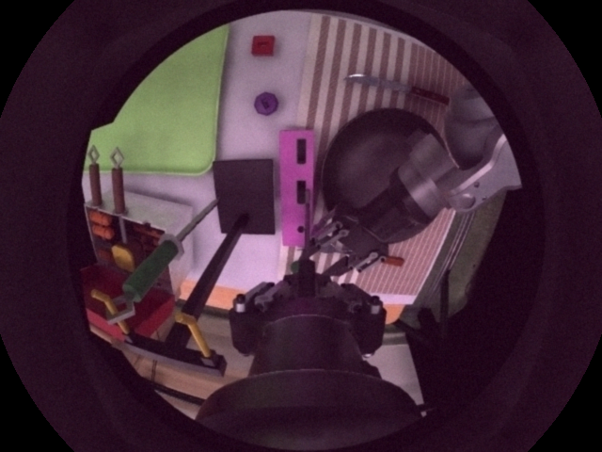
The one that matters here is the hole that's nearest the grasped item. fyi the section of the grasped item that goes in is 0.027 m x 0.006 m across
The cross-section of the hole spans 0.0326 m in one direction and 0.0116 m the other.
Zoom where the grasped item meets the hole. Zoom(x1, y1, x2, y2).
zoom(230, 140, 340, 250)
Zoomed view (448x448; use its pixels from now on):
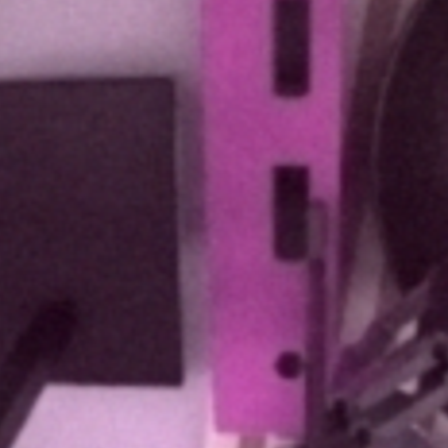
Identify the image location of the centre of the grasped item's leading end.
[317, 228]
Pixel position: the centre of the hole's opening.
[290, 214]
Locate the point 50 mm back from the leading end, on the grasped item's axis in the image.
[316, 356]
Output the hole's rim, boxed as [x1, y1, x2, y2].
[272, 166, 309, 261]
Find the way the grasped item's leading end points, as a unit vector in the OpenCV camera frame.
[0.03, -0.80, 0.60]
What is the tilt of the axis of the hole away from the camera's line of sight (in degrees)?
18 degrees
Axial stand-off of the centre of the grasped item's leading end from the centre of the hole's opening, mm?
Unclear from this far: probably 0 to 19 mm. A closer look would settle it.
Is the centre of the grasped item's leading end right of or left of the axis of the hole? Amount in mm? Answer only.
Right, 9 mm
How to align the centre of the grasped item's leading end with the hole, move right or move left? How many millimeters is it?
Left, 9 mm
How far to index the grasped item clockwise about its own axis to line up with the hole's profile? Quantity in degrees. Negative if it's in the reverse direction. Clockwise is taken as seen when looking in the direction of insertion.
0
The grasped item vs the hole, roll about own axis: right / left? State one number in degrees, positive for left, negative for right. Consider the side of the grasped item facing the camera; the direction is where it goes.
0
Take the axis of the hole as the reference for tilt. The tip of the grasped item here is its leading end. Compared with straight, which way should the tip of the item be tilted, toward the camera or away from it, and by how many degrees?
Away from the camera, 27°
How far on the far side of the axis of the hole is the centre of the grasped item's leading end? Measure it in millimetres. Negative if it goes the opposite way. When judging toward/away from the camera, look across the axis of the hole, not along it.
+1
